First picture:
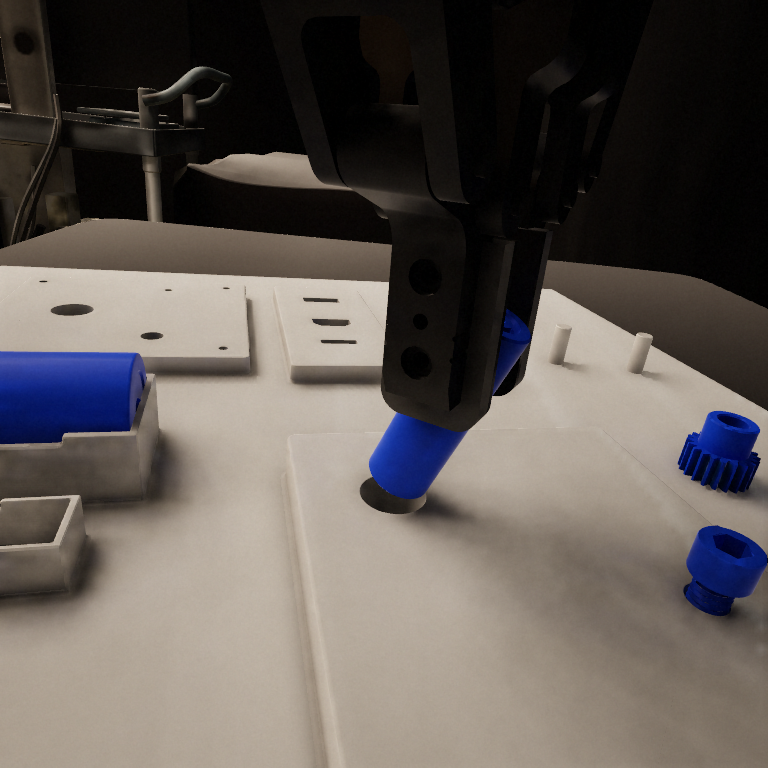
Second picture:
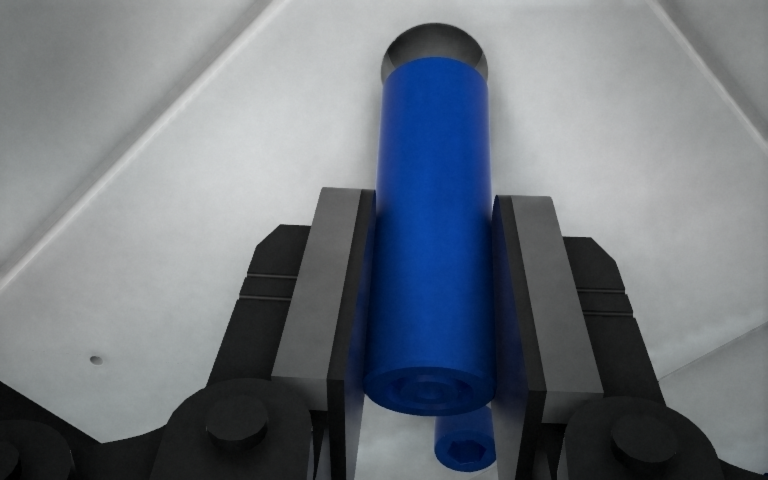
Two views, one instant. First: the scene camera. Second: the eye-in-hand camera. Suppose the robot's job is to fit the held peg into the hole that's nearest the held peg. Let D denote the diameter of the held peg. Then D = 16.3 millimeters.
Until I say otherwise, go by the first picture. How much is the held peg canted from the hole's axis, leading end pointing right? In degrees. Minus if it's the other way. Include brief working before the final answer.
Leading end at x=397, y=474
10 mm back along its center line: x=415, y=447
If it were straight, that would be at x=402, y=439
The difference has a component of 13.6 px right
At about 4.14 px/mm, that's 13.6 / 4.14 = 3.3 mm
Its rear end leans asin(3.3 / 10) = 19° that way, so its leading end points left
=> -19

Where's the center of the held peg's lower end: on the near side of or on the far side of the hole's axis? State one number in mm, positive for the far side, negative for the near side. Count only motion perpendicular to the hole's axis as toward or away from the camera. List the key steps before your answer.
The first picture: leading end at x=397, y=474, hole at x=393, y=492
The second picture: leading end at x=435, y=94, hole at x=434, y=75
Let g be the gap along the axis, d the offset away from the first picture's camera, and s the offset to the right in the first picture
s ≈ 0.6 mm
In the first picture it looks 4.6 mm out along the axis: 0.82 g + 0.57 d = 4.6
In the second picture it looks 0.2 mm across the axis (right is positive): 0.91 d + 0.42 s = 0.2
Solving: g = 5.6 mm, d = -0.1 mm
=> -0.1

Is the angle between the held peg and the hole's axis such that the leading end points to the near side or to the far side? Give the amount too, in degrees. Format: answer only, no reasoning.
9° to the far side
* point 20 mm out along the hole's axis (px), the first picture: x=402, y=423
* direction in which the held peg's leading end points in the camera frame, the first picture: [-0.41, 0.75, 0.53]
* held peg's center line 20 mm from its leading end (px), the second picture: x=433, y=199
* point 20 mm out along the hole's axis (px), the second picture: x=432, y=135
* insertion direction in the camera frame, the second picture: [0.06, -0.58, 0.81]
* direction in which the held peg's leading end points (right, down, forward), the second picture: [0.05, -0.83, 0.55]
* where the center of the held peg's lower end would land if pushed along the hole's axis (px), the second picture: x=435, y=78
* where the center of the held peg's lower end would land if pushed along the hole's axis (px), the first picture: x=395, y=493
